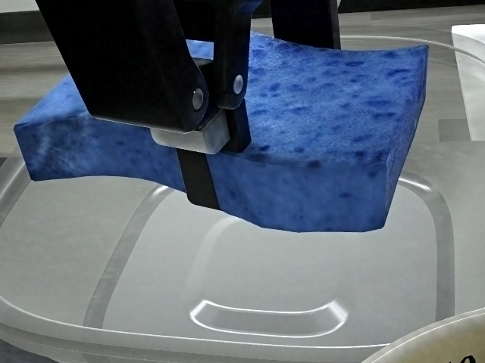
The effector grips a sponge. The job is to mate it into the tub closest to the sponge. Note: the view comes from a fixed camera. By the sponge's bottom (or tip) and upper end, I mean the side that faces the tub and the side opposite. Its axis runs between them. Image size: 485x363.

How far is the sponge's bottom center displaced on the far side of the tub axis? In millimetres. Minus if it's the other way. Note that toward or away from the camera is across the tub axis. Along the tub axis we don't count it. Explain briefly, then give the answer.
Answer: Bottom at [234, 142], tub at [259, 151]
Gap along the axis ≈ 4.1 mm
Pushed straight in, it lands at [235, 152]
Its miss has a component of 2.5 px further from the camera
Scale that way ≈ 1.68 px/mm
Offset = 2.5 / 1.68 = 1.5 mm
Final answer: 1.5
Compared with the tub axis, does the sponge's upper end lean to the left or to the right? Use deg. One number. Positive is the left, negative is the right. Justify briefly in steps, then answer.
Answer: Bottom at [234, 142]
10 mm back along its center line: [229, 116]
If it were straight, that would be at [230, 116]
The difference has a component of 0.2 px to the left
At about 3.07 px/mm, that's 0.2 / 3.07 = 0.1 mm
Its upper end leans asin(0.1 / 10) = 1° that way, so its bottom points to the right
Final answer: 1
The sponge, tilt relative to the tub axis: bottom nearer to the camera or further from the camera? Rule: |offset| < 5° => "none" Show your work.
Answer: If it were straight, the sponge would be seen about 56° from end-on
It's seen about 57° from end-on
Its upper end leans 57 - 56 = 1° further from the camera, so its bottom points nearer to the camera
Final answer: none
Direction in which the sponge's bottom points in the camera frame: [0.13, 0.80, 0.59]
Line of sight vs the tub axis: 56°
